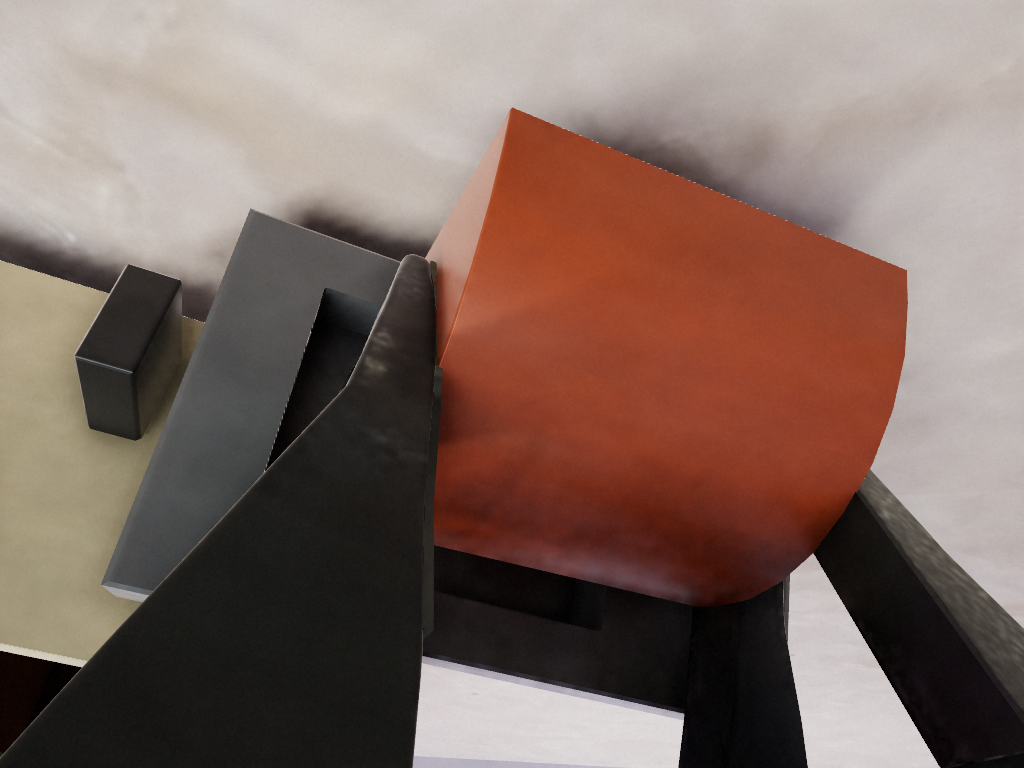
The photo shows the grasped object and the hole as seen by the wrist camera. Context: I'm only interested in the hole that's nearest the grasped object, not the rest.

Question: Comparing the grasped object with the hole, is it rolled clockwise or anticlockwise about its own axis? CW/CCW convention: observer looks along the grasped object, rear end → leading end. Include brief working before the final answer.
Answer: Across its leading end, its midline runs from (540,570) to (577,322)
Matched to the hole, that would run from (536,569) to (580,323)
So it's rolled about 2° anticlockwise
Answer: Anticlockwise
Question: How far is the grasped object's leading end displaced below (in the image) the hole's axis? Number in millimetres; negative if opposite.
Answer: -1.7
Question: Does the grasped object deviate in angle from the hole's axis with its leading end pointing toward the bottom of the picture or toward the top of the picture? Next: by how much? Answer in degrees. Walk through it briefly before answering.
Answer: Leading end at (559,438)
30 mm back along its center line: (665,377)
If it were straight, that would be at (662,370)
The difference has a component of 6.6 px toward the bottom of the picture
At about 7.97 px/mm, that's 6.6 / 7.97 = 0.8 mm
Its rear end leans asin(0.8 / 30) = 2° that way, so its leading end points toward the top of the picture
Answer: Up, 2°
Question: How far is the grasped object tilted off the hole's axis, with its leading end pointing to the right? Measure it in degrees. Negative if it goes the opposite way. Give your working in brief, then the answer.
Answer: Leading end at (559,438)
30 mm back along its center line: (665,377)
If it were straight, that would be at (662,370)
The difference has a component of 2.3 px to the right
At about 7.52 px/mm, that's 2.3 / 7.52 = 0.3 mm
Its rear end leans asin(0.3 / 30) = 1° that way, so its leading end points to the left
Answer: -1
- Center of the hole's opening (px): (461,457)
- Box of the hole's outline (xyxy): [240, 287, 632, 632]
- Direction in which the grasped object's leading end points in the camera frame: [-0.36, 0.30, 0.89]
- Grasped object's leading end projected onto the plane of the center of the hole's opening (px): (535,454)
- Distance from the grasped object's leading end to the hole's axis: 12.6 mm
